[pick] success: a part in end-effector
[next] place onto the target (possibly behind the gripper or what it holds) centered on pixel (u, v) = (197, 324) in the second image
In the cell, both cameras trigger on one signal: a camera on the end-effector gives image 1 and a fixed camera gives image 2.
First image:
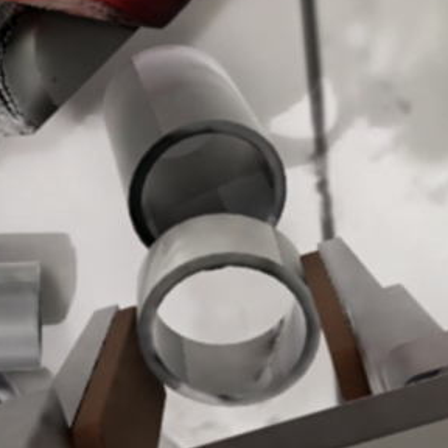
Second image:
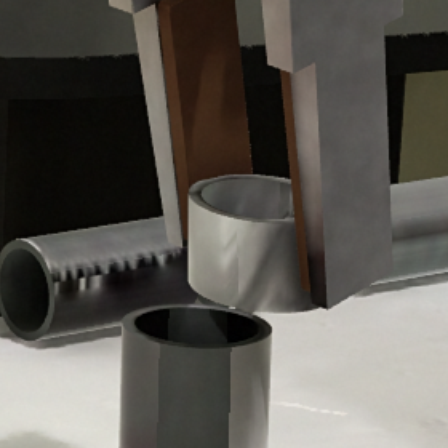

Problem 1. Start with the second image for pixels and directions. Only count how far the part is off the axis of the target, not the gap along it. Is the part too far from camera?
Yes
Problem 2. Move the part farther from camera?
No
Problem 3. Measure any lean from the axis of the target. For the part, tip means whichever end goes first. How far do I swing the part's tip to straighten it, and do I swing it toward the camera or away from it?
5°, toward the camera
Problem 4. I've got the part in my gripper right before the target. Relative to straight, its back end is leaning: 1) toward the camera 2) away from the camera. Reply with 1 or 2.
1
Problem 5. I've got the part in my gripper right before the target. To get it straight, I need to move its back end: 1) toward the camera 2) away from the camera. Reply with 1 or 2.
2
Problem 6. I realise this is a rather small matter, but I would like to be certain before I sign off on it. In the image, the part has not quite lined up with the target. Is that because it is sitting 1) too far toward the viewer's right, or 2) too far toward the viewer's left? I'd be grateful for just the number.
1
